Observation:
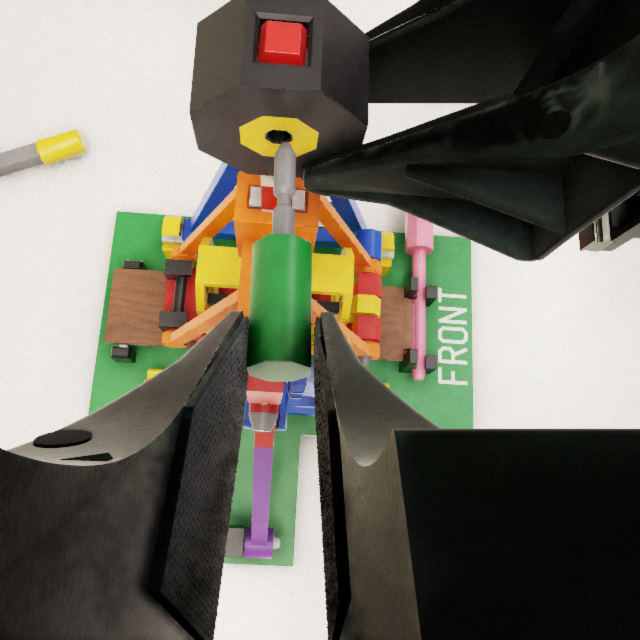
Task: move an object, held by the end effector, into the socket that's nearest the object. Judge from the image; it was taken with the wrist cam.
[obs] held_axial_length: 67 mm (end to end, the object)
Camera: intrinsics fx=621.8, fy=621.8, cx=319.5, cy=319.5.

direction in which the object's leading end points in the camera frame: [0.00, -0.92, 0.40]
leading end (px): (285, 144)
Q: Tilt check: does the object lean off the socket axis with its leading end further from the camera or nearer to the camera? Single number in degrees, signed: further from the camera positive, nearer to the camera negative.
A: 10
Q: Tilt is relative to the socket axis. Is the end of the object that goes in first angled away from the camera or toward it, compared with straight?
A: away
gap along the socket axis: 3 mm
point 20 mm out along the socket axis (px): (276, 203)
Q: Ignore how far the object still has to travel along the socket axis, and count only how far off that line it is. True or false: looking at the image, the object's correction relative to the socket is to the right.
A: False
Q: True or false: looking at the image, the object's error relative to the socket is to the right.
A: True
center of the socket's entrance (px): (279, 137)
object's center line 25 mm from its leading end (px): (283, 220)
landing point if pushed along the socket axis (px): (286, 134)
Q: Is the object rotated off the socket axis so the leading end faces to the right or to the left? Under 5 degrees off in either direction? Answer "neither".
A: neither
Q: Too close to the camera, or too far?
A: Too close.
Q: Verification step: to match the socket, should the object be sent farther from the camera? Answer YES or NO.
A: YES
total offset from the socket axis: 3 mm
